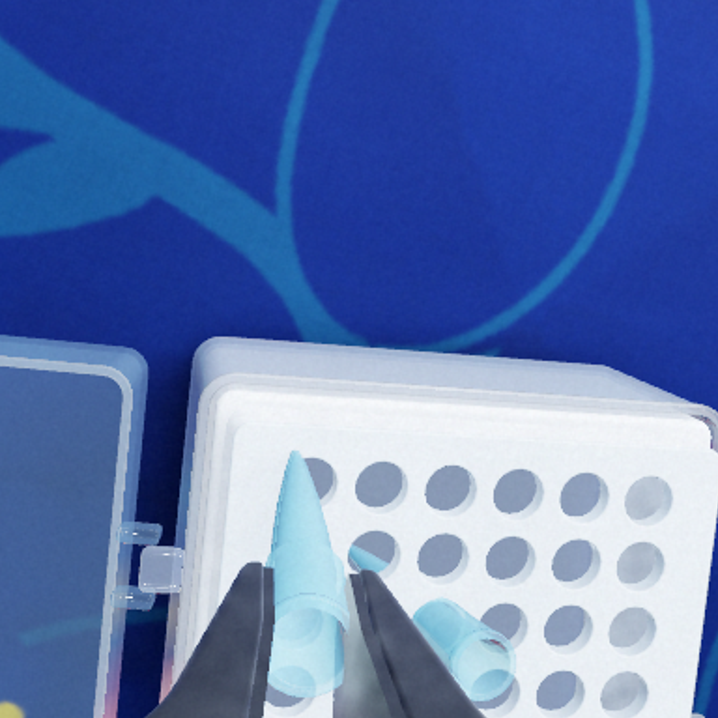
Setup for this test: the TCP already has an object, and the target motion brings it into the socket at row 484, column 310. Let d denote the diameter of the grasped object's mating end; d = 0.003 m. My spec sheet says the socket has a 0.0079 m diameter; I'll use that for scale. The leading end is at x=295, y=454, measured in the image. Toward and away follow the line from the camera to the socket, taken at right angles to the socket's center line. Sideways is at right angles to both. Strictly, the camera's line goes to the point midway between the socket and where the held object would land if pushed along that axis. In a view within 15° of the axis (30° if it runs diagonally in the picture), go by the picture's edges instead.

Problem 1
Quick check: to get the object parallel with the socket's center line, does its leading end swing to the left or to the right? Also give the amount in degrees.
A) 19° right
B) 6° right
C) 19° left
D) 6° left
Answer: D

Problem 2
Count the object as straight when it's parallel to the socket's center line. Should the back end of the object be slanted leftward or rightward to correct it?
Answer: It should be slanted rightward.

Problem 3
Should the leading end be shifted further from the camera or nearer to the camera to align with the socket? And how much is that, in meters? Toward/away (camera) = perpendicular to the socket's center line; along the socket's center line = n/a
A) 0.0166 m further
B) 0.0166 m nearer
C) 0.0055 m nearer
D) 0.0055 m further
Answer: D

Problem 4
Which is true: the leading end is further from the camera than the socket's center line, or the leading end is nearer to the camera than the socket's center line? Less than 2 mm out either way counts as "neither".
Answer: nearer

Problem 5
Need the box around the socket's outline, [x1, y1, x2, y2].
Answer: [283, 458, 336, 510]

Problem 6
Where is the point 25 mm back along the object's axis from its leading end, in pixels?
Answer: x=298, y=504

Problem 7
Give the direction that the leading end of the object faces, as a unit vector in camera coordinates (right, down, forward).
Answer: [-0.14, -0.12, 0.98]

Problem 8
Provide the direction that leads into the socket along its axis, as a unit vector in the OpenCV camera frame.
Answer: [-0.24, -0.11, 0.97]

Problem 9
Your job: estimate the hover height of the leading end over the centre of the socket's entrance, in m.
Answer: 0.0016

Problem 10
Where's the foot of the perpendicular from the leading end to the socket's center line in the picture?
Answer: x=311, y=487

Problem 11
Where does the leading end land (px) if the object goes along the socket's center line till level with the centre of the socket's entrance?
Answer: x=294, y=452

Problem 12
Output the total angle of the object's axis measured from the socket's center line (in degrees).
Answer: 6
